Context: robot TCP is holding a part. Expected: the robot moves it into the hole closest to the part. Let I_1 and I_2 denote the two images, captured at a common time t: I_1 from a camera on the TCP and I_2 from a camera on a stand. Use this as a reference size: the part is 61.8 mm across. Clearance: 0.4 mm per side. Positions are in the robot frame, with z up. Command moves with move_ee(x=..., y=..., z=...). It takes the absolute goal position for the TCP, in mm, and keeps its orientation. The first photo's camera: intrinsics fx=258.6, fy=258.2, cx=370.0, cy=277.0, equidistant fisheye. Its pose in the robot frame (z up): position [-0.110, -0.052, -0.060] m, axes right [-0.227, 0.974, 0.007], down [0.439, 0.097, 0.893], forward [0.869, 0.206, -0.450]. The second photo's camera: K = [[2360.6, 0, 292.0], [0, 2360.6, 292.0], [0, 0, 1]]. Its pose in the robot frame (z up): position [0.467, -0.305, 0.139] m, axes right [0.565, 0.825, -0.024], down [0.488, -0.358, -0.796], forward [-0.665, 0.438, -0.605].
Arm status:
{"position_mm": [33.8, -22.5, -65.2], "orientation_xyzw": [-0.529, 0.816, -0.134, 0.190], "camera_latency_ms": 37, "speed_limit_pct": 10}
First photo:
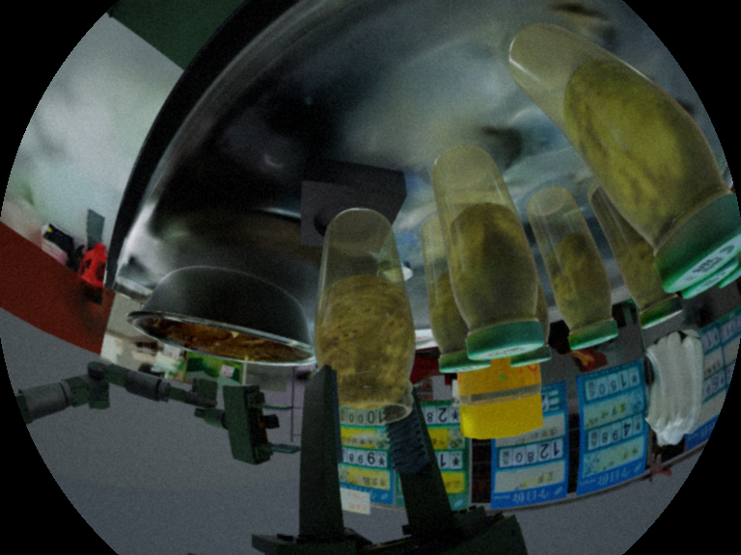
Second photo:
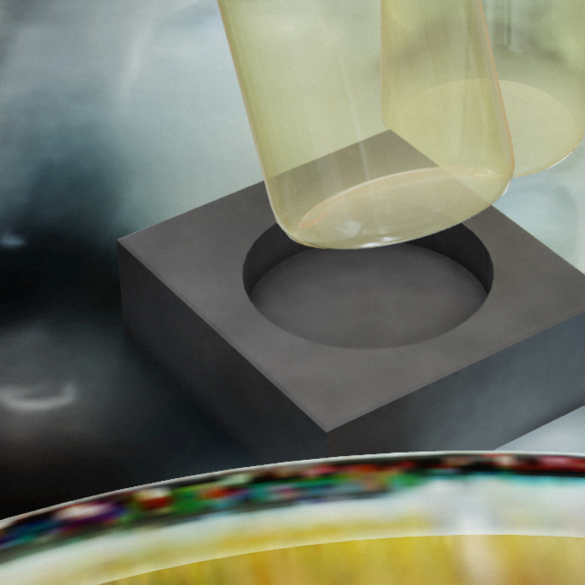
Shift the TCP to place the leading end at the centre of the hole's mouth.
move_ee(x=37.1, y=-34.5, z=-77.8)

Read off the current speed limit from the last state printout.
10%
